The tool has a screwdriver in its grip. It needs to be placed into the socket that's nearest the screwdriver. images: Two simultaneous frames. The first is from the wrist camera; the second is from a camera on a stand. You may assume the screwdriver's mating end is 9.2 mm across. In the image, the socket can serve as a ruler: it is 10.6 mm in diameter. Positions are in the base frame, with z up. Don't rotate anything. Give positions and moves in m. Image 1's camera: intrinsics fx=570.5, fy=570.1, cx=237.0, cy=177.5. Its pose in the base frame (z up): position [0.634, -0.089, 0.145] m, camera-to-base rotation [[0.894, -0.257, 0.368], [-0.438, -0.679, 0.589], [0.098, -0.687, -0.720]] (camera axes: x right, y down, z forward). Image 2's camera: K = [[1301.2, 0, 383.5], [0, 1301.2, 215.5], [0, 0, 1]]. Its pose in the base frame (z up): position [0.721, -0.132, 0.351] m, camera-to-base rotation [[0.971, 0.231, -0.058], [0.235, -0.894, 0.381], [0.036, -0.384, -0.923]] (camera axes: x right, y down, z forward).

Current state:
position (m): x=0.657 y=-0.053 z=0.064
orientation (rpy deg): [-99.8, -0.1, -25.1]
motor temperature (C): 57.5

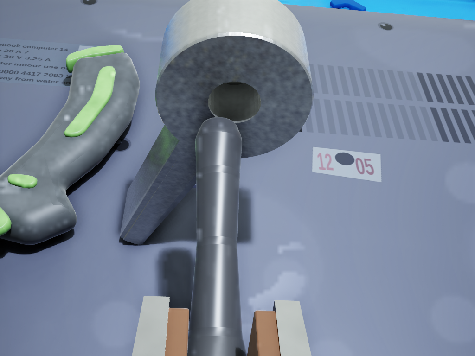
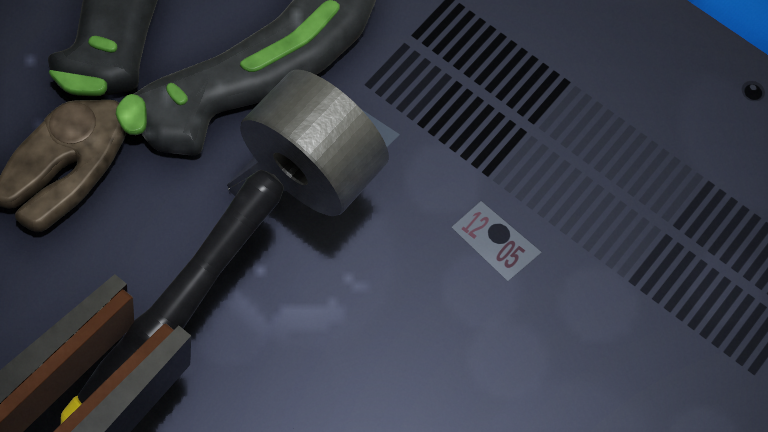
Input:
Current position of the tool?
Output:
x=0.657 y=-0.053 z=0.064
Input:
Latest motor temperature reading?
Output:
57.5 C
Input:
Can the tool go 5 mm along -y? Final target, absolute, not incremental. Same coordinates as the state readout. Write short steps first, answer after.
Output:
Now at x=0.657 y=-0.053 z=0.064
Move by x=0.000 y=-0.005 z=0.000
x: 0.657 + 0.000 = 0.657
y: -0.053 - 0.005 = -0.058
z: 0.064 + 0.000 = 0.064
Final answer: x=0.657 y=-0.058 z=0.064
